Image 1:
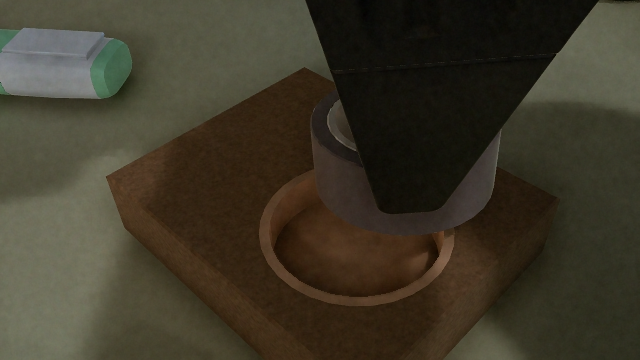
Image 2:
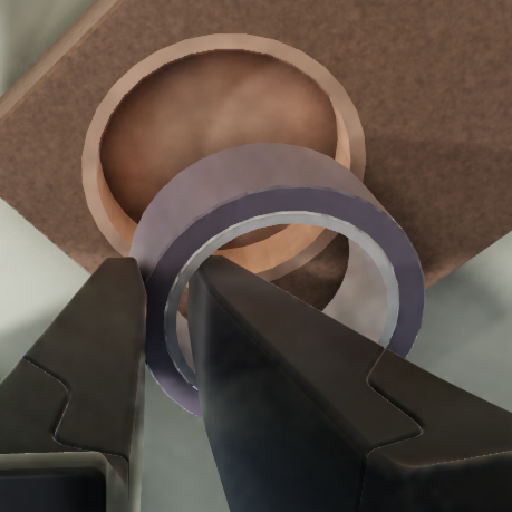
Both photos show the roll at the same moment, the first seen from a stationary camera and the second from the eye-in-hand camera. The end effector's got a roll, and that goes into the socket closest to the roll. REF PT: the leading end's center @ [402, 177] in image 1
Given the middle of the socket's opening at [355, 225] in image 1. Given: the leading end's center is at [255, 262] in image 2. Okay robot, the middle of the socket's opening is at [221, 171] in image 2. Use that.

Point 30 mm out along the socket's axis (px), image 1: [358, 111]
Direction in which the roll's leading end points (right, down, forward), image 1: [0.07, 0.80, 0.60]
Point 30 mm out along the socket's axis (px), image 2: [242, 278]
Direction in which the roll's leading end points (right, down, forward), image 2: [-0.03, -0.41, 0.91]
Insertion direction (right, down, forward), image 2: [0.07, -0.45, 0.89]
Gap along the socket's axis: 9.3 mm
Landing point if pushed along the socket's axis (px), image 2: [248, 231]
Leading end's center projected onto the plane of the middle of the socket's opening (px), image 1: [400, 209]
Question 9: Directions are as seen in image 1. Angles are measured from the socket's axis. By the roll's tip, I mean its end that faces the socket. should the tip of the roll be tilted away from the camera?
yes
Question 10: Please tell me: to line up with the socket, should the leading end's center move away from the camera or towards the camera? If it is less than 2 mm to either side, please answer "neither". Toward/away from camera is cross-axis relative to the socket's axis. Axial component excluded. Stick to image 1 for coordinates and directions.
Towards
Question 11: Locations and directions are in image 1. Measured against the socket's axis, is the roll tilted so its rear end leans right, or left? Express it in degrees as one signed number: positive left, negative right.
3
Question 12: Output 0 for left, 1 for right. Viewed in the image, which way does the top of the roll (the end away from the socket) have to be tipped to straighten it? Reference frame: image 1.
1
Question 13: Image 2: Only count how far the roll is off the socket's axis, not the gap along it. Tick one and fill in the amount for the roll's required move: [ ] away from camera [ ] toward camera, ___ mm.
Toward camera, 10.8 mm
